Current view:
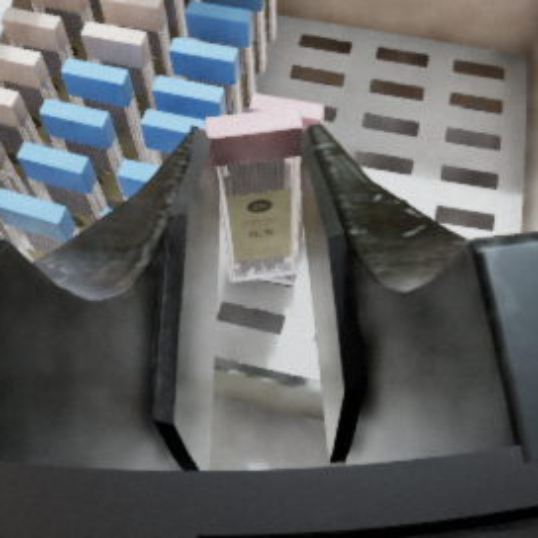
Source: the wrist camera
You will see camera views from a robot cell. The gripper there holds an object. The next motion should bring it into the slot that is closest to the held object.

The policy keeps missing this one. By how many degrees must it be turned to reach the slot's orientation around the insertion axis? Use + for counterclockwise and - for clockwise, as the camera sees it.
-21°

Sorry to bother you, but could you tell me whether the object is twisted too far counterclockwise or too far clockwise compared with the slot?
Counterclockwise

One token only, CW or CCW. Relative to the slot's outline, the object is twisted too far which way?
CCW

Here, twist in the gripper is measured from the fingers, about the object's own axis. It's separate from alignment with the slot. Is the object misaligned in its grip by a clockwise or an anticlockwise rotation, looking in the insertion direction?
Anticlockwise

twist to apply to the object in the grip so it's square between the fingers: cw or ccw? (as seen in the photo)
cw

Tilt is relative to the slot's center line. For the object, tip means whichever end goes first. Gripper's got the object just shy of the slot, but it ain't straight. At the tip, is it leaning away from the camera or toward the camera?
Away

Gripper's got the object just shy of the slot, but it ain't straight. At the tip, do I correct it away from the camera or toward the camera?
Toward
